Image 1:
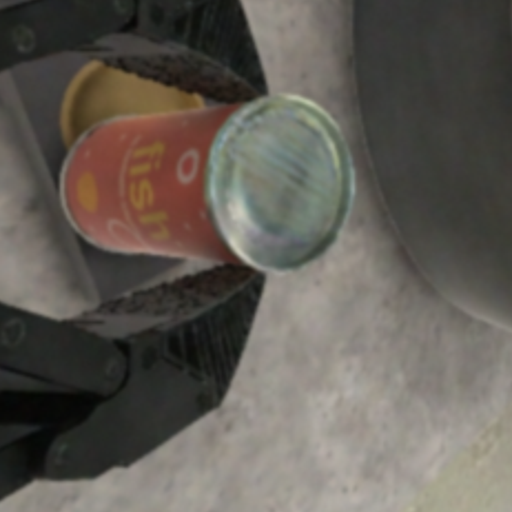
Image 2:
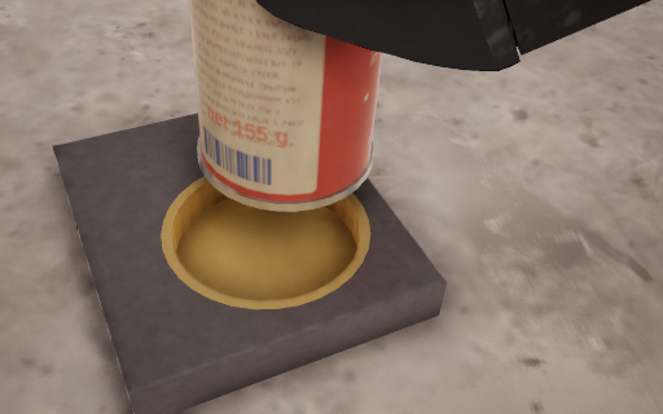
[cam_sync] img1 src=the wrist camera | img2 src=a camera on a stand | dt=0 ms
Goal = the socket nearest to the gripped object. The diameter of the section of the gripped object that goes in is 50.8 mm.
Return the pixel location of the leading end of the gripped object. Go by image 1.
[135, 183]
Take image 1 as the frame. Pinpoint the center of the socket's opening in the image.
[141, 123]
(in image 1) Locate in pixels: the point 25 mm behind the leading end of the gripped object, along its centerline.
[171, 183]
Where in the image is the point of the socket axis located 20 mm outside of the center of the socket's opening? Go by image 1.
[170, 120]
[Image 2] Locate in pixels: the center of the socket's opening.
[267, 227]
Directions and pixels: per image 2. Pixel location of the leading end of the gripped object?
[286, 151]
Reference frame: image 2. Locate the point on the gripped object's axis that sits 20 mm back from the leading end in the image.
[287, 94]
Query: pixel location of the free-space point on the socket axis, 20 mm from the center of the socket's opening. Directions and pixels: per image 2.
[265, 172]
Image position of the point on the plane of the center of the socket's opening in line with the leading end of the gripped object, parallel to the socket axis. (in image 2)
[286, 171]
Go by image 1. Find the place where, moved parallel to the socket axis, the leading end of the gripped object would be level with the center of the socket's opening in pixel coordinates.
[124, 183]
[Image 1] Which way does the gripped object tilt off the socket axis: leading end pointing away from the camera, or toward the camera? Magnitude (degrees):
1° away
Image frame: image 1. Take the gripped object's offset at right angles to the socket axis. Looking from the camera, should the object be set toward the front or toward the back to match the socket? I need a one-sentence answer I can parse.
It should be set toward the back.
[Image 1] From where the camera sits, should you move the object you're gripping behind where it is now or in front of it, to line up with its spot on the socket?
Behind
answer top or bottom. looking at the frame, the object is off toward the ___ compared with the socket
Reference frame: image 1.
bottom
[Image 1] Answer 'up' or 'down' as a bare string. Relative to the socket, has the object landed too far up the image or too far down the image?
down
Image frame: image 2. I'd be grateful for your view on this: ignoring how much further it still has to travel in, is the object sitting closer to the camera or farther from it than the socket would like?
farther
